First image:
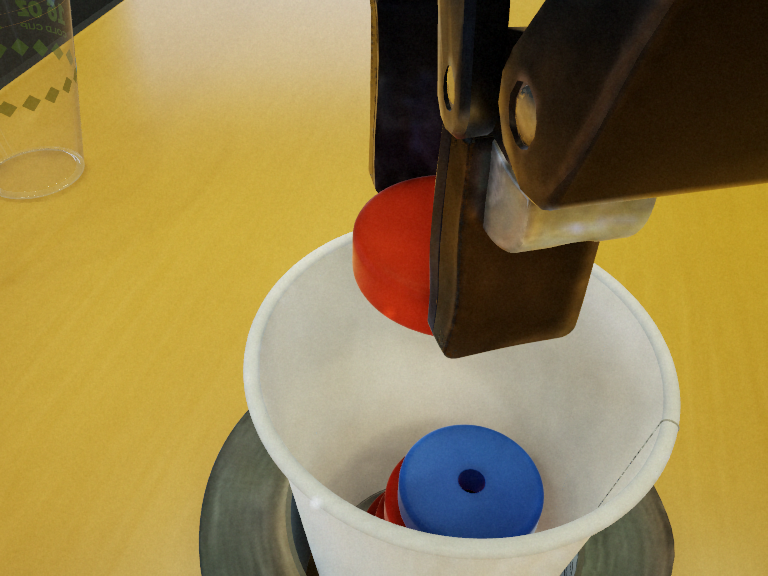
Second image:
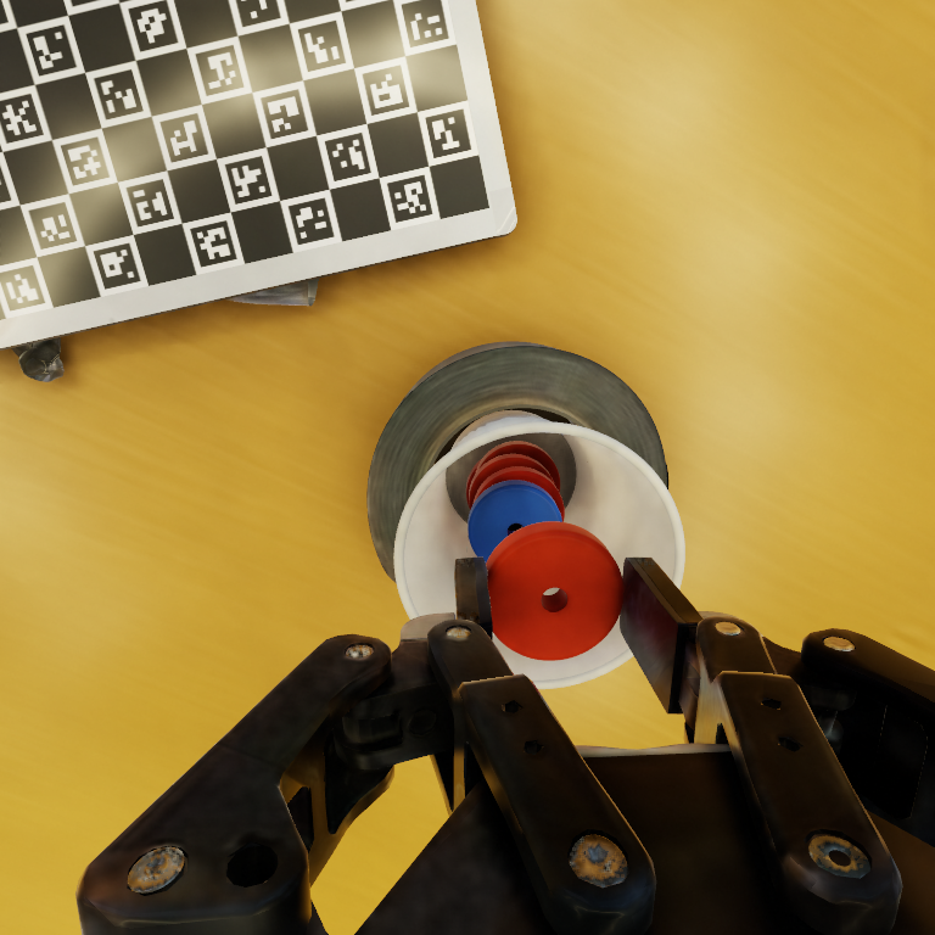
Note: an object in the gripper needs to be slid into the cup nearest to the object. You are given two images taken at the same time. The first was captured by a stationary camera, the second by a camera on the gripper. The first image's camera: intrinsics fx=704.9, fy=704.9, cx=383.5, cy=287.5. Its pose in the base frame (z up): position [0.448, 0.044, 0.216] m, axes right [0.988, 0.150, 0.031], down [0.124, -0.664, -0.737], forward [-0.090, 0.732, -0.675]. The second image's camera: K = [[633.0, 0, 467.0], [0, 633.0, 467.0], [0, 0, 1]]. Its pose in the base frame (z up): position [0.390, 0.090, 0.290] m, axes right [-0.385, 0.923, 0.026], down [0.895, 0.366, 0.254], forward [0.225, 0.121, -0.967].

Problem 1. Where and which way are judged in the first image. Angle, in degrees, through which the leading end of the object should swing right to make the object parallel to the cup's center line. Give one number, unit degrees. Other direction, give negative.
0.0
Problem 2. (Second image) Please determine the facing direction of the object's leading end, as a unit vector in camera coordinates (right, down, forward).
[-0.04, -0.26, 0.96]
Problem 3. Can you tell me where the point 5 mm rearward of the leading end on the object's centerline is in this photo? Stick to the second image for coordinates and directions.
(551, 591)
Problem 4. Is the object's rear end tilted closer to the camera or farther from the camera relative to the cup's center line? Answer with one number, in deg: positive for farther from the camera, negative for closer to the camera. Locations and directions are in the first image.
0.9
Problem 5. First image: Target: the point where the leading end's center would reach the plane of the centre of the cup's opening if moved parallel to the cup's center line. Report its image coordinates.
(442, 353)
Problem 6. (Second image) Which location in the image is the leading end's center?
(548, 583)
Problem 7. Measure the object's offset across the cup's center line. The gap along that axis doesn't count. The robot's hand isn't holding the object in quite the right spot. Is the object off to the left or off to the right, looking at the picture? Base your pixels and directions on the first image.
It's off to the left.
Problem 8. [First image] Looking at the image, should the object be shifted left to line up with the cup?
No
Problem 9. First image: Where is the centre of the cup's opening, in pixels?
(461, 346)
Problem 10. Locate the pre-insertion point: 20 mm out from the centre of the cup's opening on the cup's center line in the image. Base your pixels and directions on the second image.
(550, 594)
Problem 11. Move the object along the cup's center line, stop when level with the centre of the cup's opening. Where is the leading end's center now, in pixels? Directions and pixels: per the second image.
(537, 552)
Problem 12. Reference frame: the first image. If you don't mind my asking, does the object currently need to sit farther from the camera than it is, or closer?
farther
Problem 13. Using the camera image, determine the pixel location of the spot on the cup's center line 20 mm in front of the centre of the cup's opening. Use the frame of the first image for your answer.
(473, 274)
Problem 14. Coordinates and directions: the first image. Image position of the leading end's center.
(453, 271)
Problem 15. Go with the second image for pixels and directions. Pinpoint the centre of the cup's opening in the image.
(540, 565)
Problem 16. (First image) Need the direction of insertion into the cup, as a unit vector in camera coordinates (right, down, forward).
[-0.03, 0.74, 0.67]
